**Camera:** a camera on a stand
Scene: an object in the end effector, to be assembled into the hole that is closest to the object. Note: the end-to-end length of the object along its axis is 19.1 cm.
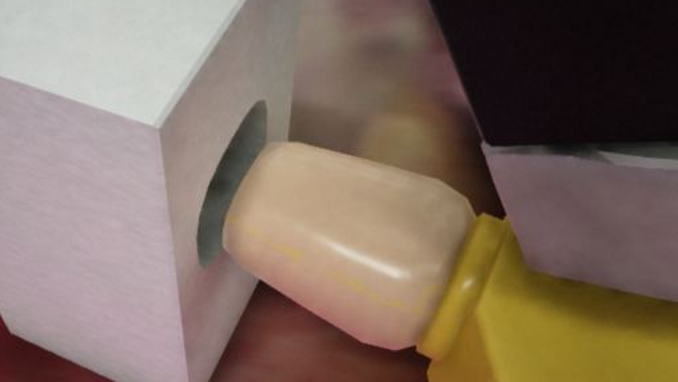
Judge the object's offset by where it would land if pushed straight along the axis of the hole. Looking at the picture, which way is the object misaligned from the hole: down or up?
Down
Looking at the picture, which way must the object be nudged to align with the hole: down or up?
Up
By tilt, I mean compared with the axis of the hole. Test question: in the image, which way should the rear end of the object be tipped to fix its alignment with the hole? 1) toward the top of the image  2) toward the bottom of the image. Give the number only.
1
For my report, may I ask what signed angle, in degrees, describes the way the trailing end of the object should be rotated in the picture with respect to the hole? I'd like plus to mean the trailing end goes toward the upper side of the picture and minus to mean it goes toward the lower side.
+4°
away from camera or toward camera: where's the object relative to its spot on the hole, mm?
away from camera, 4.5 mm
